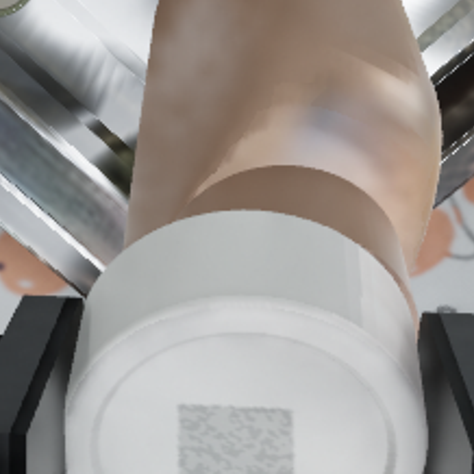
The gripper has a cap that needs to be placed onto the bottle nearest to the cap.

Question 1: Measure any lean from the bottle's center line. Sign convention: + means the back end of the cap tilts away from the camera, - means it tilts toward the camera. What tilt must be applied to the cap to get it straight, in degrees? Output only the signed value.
-4
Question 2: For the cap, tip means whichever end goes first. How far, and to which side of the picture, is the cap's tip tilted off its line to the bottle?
2° to the right
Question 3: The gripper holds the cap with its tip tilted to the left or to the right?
The tip is tilted to the right.
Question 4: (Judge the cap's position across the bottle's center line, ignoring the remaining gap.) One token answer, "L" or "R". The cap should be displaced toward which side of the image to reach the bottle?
R
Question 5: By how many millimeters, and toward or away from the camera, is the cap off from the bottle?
11 mm toward the camera.
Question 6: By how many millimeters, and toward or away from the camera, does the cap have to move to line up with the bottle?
11 mm away from the camera.
